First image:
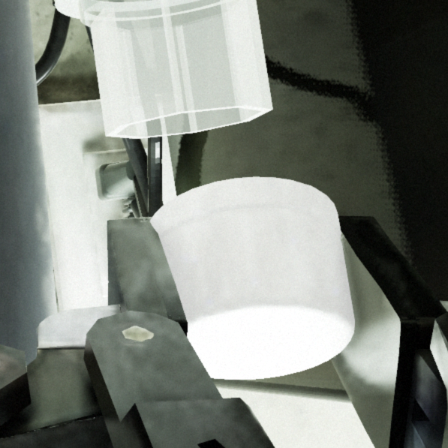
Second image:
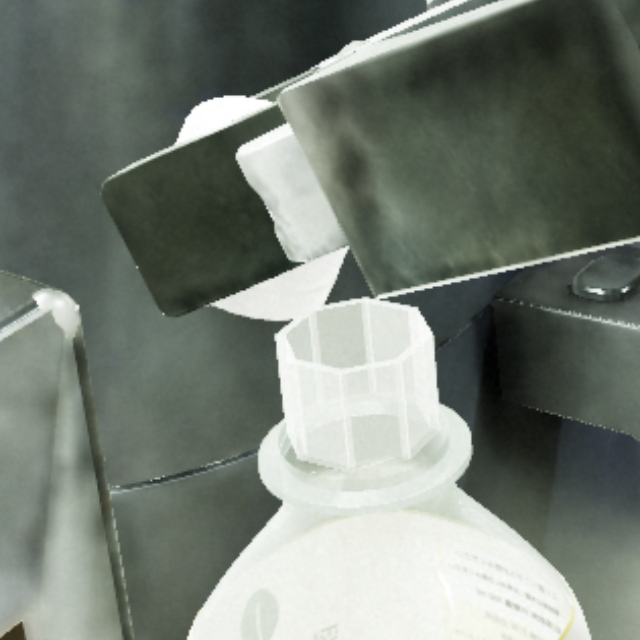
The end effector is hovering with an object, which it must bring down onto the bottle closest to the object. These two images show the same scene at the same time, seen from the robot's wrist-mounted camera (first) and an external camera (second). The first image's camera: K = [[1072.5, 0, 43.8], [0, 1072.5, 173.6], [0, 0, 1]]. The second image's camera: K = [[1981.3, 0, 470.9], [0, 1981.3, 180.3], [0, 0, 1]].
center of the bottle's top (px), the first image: [187, 123]
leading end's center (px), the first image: [241, 226]
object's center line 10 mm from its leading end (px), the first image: [248, 284]
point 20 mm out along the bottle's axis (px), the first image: [208, 262]
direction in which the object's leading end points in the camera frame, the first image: [-0.02, -0.84, 0.54]
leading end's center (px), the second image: [234, 259]
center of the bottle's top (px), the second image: [353, 334]
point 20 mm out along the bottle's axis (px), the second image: [341, 214]
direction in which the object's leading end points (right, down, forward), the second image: [-0.40, 0.81, 0.42]
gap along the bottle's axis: 15.2 mm
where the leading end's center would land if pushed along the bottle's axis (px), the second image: [246, 350]
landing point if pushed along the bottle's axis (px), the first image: [226, 130]

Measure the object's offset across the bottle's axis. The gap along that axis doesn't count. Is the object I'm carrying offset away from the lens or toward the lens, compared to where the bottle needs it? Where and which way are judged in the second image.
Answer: It's offset toward the lens.

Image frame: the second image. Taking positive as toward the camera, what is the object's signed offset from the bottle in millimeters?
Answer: +0.9 mm

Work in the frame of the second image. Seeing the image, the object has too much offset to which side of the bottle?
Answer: The left

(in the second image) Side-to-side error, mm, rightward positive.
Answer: -16.1 mm

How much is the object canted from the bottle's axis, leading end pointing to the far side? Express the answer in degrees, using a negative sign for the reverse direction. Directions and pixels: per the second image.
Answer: 7

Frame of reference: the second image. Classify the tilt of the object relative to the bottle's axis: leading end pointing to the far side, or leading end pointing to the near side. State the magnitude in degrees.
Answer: 7° to the far side

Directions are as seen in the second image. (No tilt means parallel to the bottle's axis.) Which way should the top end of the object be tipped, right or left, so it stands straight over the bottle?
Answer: It should be tipped left.

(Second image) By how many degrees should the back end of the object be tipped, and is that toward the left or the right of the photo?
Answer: 27°, toward the left.
